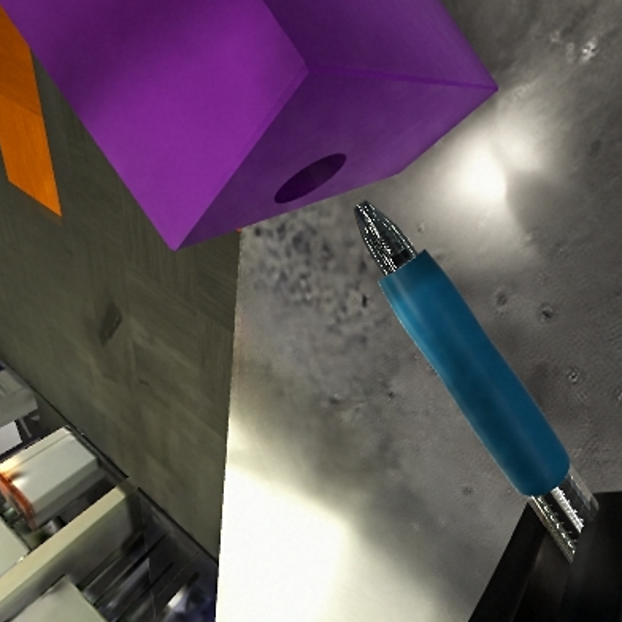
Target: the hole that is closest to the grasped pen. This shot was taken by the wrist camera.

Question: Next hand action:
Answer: Move the grasped pen 4.2 mm left and 2.1 mm to the near side. Then slide it straight in.
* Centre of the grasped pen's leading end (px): (360, 204)
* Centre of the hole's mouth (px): (311, 179)
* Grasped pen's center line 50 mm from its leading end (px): (527, 449)
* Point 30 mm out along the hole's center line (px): (416, 332)

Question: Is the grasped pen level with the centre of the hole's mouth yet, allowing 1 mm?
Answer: No
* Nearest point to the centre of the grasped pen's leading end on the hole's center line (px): (337, 217)
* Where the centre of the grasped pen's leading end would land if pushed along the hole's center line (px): (334, 167)
